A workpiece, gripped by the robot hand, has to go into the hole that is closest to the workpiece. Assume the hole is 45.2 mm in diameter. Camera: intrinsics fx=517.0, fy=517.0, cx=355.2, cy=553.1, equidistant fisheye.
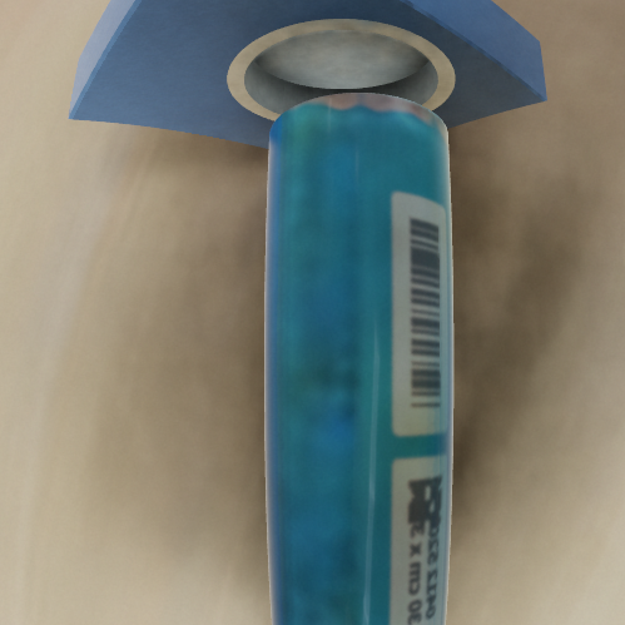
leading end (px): (358, 132)
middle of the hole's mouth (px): (341, 83)
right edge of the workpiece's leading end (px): (446, 136)
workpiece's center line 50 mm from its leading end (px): (358, 322)
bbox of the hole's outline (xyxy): [244, 29, 437, 123]
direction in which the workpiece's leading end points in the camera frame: [0.00, -0.94, -0.33]
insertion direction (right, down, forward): [0.00, -0.95, -0.32]
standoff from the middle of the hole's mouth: 11.9 mm
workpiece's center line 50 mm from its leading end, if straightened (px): (358, 322)
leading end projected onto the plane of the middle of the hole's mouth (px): (358, 94)
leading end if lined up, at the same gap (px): (340, 121)
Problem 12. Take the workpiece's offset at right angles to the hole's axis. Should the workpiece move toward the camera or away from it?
toward
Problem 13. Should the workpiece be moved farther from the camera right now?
No
